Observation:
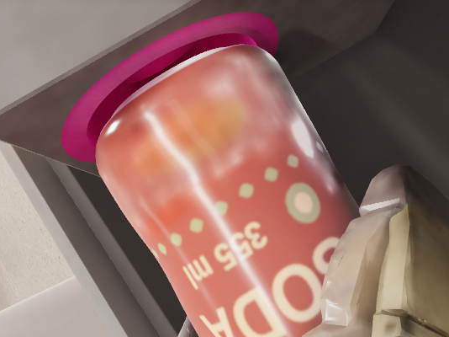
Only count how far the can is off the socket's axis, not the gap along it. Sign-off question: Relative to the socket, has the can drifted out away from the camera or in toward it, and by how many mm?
In toward the camera, 10.6 mm
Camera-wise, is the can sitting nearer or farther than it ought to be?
nearer
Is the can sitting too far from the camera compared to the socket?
No
